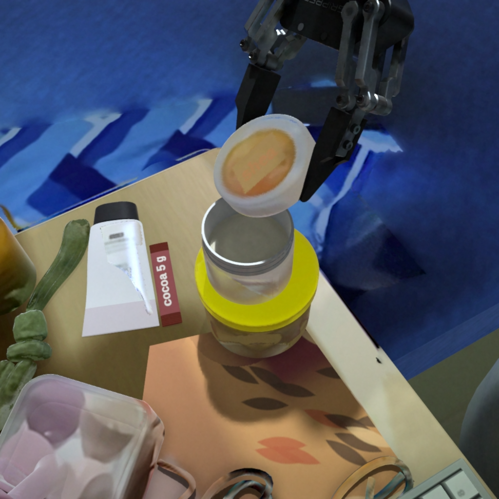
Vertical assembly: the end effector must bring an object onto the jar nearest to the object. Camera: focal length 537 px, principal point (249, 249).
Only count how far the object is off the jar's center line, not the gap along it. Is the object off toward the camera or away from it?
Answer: away
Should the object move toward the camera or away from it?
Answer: toward
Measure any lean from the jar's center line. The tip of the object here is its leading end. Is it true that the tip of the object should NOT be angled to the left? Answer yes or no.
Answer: no
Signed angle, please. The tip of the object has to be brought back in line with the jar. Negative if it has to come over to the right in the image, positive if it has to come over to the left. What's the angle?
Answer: 25°
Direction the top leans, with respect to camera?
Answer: Toward the camera.
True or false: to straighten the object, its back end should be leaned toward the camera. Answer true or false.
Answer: false
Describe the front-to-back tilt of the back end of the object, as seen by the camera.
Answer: Leaning toward the camera
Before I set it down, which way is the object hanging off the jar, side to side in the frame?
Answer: Right
